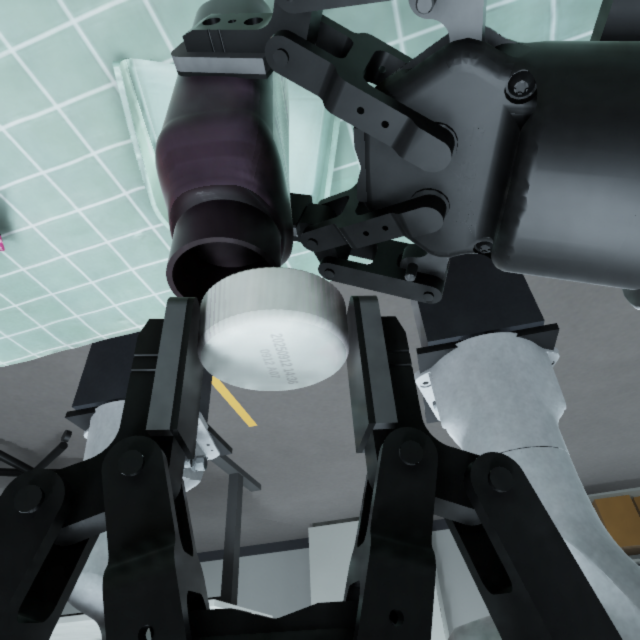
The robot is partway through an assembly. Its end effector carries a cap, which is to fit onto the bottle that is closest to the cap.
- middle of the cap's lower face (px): (274, 312)
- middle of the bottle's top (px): (224, 280)
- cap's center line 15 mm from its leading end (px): (274, 357)
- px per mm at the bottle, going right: 3.3
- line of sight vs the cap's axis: 55 degrees
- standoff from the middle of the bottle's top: 1.43 cm
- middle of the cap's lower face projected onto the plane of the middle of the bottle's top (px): (274, 277)

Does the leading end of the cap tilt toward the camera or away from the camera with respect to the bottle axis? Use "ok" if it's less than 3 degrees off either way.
toward

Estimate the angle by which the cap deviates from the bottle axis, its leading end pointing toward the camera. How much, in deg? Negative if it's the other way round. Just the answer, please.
5

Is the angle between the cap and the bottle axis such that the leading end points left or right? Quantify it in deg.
left, 1 degree

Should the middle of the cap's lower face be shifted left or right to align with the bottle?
left

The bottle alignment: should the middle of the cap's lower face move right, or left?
left

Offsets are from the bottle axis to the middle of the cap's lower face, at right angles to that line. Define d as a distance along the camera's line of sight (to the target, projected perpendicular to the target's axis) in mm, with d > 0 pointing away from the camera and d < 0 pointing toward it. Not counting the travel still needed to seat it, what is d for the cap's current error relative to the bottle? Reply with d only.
-3.1
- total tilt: 6 degrees
